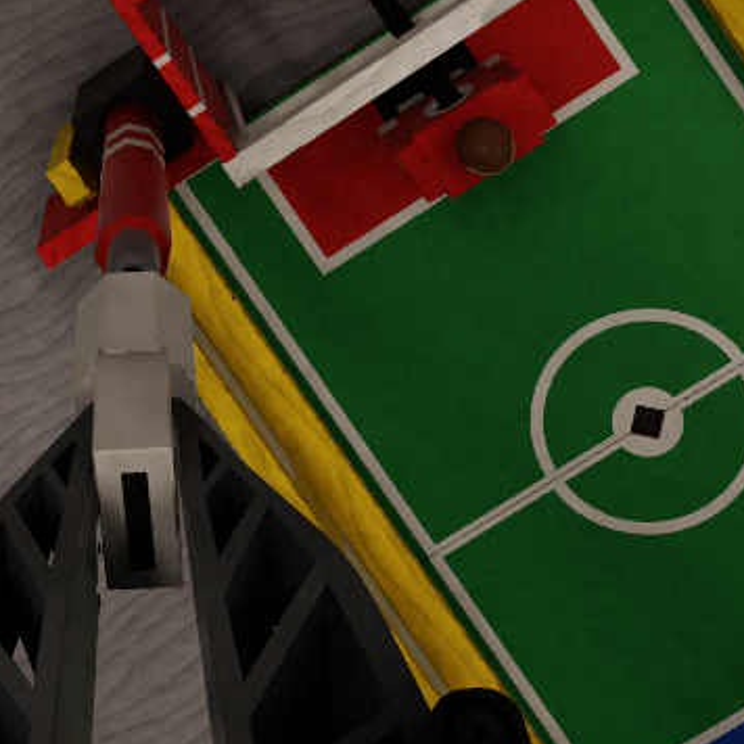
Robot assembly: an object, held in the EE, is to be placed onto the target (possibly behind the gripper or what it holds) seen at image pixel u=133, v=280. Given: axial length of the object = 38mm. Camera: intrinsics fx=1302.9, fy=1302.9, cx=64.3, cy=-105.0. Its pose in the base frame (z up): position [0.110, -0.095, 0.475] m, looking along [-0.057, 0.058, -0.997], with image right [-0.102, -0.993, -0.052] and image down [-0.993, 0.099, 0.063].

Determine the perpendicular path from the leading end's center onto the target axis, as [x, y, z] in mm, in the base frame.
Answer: [0.7, 0.1, 0.0]

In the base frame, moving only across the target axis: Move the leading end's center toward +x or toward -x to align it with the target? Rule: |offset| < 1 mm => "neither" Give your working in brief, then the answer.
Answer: Move to the right ≈ -0.2 mm, along [-0.10, -1.00, 0.00]
Move further from the camera ≈ -0.7 mm, along [-1.00, 0.10, 0.00]
x: -0.2 × -0.1 + -0.7 × -1.0 = 0.7 mm
So: neither

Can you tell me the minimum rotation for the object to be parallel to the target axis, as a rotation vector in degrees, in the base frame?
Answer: [1, 14, 0]

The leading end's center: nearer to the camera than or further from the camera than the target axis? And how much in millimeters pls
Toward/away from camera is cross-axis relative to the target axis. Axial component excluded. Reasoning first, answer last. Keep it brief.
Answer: Leading end at [134, 319], target at [133, 280]
Gap along the axis ≈ 13.6 mm
Pushed straight on, it lands at [134, 284]
Its miss has a component of 4.6 px further from the camera
Scale that way ≈ 6.39 px/mm
Offset = 4.6 / 6.39 = 0.7 mm
So: Further, 0.7 mm

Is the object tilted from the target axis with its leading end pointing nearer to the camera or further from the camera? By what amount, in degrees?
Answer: Nearer, 14 degrees

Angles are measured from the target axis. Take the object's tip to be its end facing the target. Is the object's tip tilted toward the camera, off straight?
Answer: Yes.

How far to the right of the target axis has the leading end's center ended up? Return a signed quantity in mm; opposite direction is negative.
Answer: 0.2
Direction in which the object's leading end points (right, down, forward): [0.04, -0.31, 0.95]
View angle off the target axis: 20 degrees
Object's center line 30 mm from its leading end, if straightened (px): [135, 416]
